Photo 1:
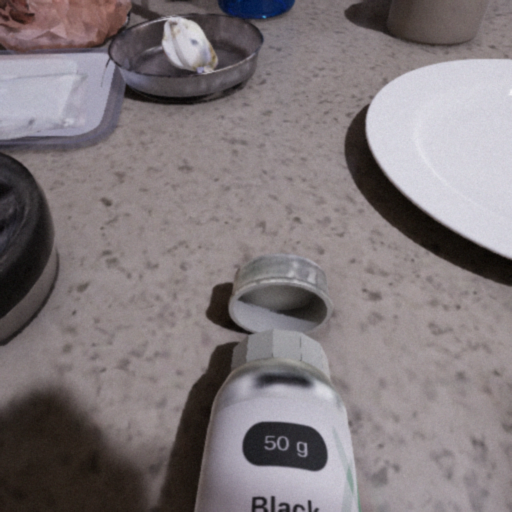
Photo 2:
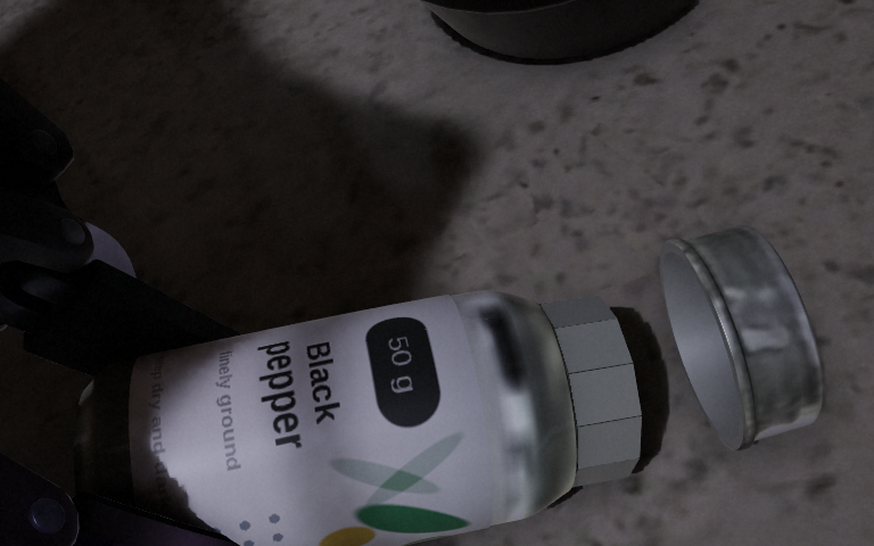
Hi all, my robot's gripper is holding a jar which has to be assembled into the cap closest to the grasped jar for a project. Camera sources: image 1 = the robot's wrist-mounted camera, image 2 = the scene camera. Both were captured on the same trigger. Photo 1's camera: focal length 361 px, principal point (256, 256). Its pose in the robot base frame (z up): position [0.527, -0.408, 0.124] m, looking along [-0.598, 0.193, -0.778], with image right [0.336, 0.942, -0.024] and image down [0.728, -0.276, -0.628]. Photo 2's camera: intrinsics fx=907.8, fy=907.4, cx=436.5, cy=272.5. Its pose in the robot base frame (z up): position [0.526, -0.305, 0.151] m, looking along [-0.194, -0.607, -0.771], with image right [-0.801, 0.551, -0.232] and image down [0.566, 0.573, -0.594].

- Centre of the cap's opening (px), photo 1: (279, 311)
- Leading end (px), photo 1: (278, 361)
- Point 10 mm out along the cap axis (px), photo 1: (279, 333)
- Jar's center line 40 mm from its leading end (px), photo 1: (278, 474)
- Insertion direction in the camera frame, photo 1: [0.04, -0.74, 0.67]
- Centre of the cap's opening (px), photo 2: (699, 344)
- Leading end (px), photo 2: (605, 384)
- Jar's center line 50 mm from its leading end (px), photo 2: (358, 426)
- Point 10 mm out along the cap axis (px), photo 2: (650, 358)
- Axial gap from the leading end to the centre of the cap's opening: 19.2 mm
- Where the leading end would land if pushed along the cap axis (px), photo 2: (698, 357)
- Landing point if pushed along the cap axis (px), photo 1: (278, 318)
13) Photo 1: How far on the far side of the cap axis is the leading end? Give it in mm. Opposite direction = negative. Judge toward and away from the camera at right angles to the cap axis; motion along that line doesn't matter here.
5.1
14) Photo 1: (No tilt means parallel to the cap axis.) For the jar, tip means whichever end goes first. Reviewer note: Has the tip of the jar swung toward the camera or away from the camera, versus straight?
The tip has swung 11.7° away from the camera.
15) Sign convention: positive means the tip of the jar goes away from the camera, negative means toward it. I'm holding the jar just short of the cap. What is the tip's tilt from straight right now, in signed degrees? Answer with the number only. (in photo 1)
11.7
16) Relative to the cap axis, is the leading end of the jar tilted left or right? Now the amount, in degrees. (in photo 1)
Right, 0.2 deg
